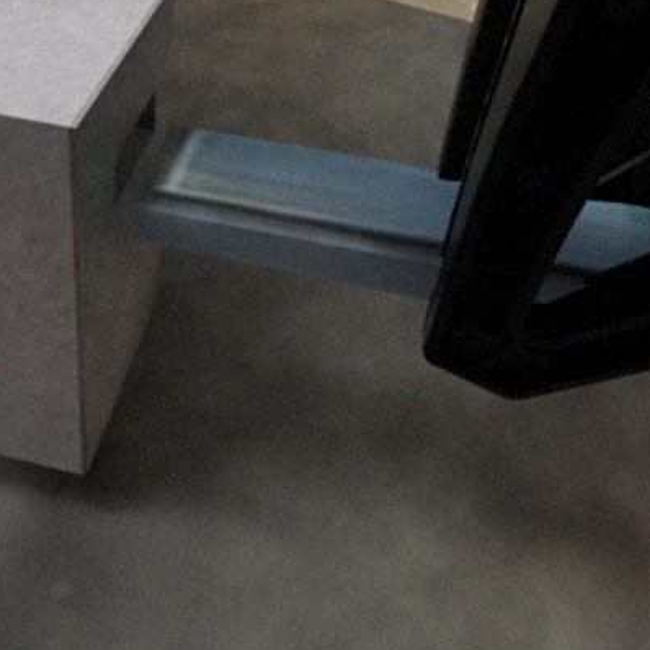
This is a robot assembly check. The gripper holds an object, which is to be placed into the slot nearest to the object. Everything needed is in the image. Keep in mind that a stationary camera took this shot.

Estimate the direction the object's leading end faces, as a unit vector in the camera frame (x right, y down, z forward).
[-0.96, -0.21, 0.18]

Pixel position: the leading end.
[154, 177]

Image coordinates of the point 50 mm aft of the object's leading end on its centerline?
[559, 252]

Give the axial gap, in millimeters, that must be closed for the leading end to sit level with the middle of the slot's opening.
4 mm

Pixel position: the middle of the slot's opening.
[136, 144]

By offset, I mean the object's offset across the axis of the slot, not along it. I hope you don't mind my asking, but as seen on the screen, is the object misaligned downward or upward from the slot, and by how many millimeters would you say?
Downward, 4 mm

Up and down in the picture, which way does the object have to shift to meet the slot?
Up

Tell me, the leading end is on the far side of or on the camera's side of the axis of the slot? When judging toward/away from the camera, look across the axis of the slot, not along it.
camera's side

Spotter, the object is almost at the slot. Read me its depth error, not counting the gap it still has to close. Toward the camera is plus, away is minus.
+3 mm

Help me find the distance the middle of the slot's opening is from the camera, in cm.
10.8 cm

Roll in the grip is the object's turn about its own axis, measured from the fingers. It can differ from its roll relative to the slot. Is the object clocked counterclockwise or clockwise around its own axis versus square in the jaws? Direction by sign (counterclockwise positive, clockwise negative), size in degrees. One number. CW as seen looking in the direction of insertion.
-2

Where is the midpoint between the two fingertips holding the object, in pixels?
[483, 295]

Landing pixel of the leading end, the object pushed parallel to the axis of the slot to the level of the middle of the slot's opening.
[126, 172]

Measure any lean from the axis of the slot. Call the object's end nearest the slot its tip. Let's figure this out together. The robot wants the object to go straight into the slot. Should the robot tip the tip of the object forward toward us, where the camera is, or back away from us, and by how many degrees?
Forward toward us, 2 degrees.

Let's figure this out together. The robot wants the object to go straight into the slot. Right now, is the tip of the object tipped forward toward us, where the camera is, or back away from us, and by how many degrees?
Back away from us, 2 degrees.
